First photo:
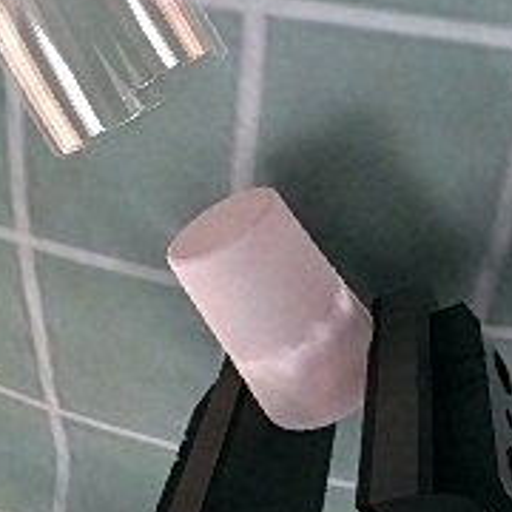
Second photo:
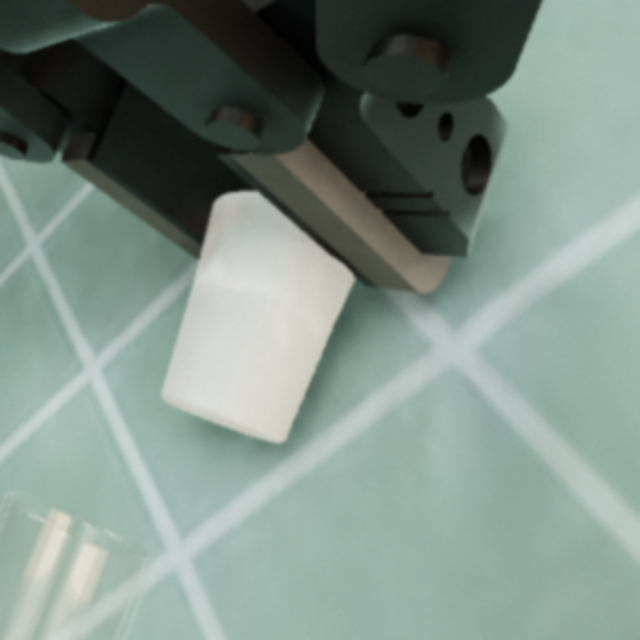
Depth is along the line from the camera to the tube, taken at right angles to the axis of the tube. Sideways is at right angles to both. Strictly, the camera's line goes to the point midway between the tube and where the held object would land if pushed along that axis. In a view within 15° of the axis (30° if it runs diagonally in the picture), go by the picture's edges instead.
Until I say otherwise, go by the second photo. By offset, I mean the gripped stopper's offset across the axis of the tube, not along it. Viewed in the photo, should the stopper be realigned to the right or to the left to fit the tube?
Left
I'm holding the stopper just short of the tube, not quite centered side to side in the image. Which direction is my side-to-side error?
Rightward.
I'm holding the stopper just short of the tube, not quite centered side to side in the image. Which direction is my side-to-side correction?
Leftward.
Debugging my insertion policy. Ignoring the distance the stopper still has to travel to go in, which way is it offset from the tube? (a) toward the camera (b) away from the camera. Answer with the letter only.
b
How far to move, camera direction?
4.0 mm toward the camera.
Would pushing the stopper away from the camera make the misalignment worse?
Yes
